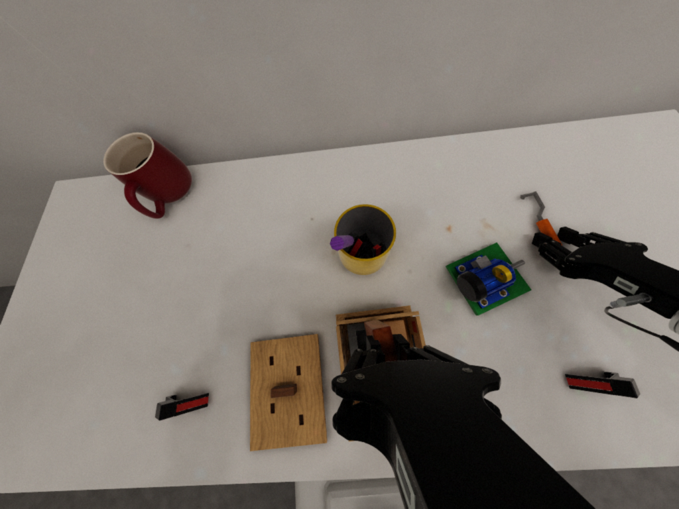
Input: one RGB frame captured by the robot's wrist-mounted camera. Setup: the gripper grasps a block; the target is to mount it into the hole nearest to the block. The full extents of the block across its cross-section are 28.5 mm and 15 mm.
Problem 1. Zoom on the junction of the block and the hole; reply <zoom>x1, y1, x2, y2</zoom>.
<zoom>310, 280, 410, 380</zoom>
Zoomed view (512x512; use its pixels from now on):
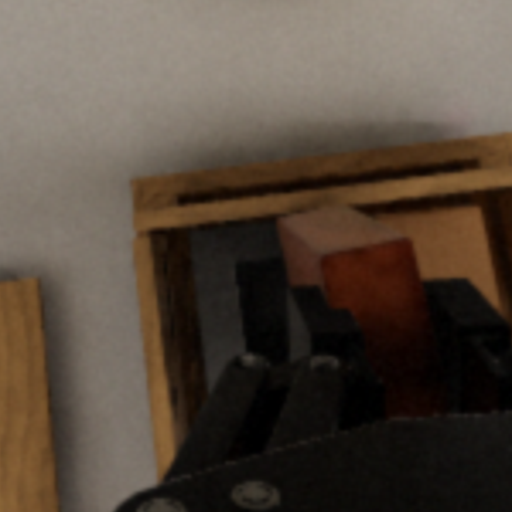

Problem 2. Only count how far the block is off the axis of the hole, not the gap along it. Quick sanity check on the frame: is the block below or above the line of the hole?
Above

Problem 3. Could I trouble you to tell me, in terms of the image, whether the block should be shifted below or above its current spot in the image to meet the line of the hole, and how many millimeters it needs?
Below, 10.5 mm

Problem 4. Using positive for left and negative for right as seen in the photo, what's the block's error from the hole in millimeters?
-9.4 mm

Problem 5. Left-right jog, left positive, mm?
9.4 mm

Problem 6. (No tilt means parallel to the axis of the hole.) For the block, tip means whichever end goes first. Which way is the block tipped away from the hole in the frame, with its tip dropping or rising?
rising

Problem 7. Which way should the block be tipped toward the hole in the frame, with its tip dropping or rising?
dropping

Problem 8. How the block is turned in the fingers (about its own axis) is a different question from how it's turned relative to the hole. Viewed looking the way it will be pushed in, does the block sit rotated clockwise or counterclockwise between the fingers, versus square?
counterclockwise

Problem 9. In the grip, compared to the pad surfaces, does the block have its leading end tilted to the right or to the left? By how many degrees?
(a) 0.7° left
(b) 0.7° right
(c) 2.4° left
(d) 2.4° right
d

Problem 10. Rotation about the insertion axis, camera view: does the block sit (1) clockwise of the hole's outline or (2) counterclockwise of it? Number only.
2

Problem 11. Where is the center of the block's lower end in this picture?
(325, 280)

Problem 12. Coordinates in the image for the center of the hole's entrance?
(280, 332)

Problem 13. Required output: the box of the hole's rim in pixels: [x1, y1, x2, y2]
[232, 253, 329, 413]

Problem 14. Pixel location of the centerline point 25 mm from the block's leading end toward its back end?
(347, 302)

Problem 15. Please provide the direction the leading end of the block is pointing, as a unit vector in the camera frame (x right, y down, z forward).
[-0.01, 0.20, 0.98]

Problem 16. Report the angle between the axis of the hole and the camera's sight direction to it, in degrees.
5.3

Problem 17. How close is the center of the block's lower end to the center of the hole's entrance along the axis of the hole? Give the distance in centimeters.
Can't tell exactly when looking along the axis: about 0.00 to 2.20 cm. A side view would help.
